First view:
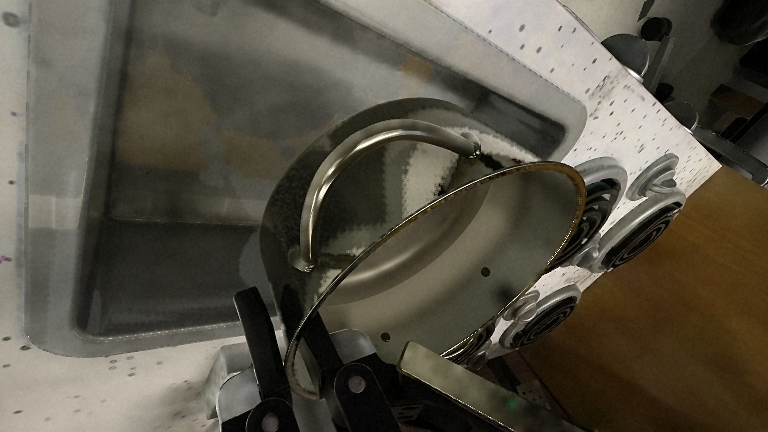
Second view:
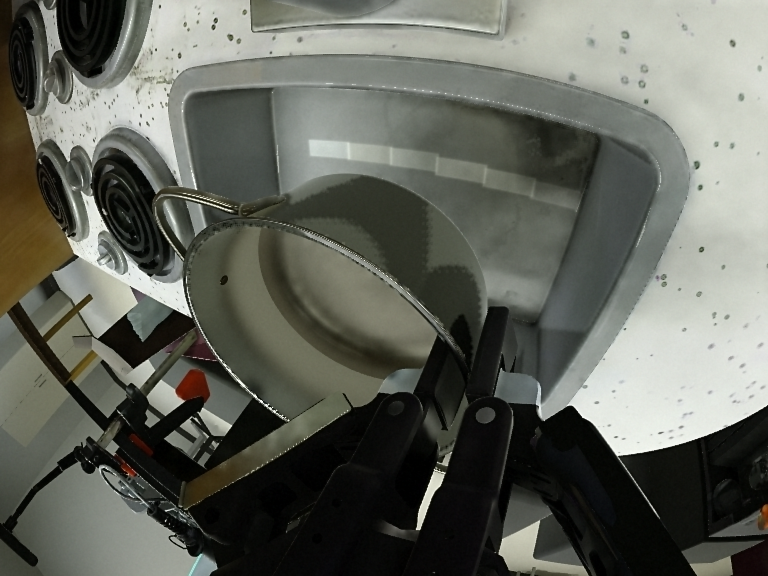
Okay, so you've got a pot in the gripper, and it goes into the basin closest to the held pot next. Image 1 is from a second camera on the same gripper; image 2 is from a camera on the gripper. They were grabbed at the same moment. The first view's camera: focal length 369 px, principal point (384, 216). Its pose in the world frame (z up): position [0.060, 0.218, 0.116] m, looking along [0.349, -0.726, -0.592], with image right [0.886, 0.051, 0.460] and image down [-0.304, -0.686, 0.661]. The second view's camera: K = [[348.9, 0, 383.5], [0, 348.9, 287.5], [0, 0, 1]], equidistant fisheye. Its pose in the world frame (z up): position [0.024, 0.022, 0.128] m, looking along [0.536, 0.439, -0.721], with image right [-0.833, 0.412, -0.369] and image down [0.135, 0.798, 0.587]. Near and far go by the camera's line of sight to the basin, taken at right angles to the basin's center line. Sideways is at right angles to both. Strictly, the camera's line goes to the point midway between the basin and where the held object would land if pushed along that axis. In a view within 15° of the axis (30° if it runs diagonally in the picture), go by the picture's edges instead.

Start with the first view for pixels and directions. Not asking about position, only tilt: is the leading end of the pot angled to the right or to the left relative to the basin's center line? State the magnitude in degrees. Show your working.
Leading end at (376, 201)
50 mm back along its center line: (433, 279)
If it were straight, that would be at (431, 280)
The difference has a component of 2.1 px to the right
At about 2.46 px/mm, that's 2.1 / 2.46 = 0.9 mm
Its tail end leans asin(0.9 / 50) = 1° that way, so its leading end points to the left
Final answer: left, 1°
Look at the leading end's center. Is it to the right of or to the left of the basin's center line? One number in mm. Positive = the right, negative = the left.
6.1
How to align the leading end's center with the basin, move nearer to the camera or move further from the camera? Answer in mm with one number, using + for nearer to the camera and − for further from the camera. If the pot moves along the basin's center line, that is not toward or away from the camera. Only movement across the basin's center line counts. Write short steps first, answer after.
The first view: leading end at (376, 201), basin at (371, 216)
The second view: leading end at (371, 279), basin at (365, 258)
Let g be the gap along the axis, d the offset away from the first view's camera, and s the offset to the right in the first view
s ≈ 6.1 mm
In the first view it looks -4.7 mm out along the axis: 0.8 g + 0.61 d - 0.01 s = -4.7
In the second view it looks 8.7 mm across the axis (right is positive): -0.99 d - 0.12 s = 8.7
Solving: g = 1.5 mm, d = -9.5 mm
Final answer: -9.5
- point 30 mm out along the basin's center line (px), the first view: (400, 259)
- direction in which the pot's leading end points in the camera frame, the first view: [-0.48, -0.65, 0.59]
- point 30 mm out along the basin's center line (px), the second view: (336, 296)
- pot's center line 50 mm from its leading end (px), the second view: (321, 351)
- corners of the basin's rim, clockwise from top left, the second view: (178, 92), (670, 158), (536, 414), (230, 310)
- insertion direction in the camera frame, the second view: [0.37, -0.59, 0.72]
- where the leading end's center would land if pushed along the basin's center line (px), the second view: (372, 278)
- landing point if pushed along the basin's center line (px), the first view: (374, 200)
